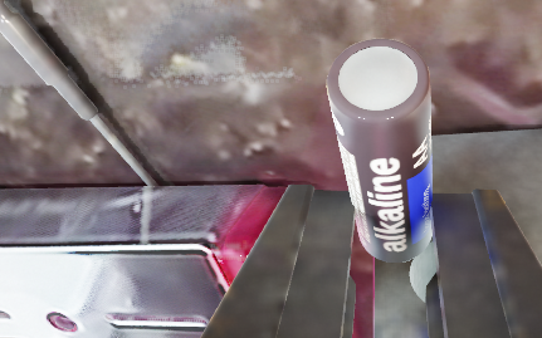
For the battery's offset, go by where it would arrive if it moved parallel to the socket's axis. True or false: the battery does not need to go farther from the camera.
True
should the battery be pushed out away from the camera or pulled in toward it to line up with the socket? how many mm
pulled in toward the camera, 2.8 mm
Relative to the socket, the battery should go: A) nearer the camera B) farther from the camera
A
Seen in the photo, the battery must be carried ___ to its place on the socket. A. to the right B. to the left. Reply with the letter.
A
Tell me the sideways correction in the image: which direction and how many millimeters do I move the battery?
Right, 11.8 mm
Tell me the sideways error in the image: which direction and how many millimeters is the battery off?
Left, 11.8 mm
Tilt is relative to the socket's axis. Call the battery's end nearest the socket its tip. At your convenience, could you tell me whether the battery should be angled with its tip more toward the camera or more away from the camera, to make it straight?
Toward
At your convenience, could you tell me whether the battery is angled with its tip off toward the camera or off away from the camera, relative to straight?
Away
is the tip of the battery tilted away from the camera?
yes
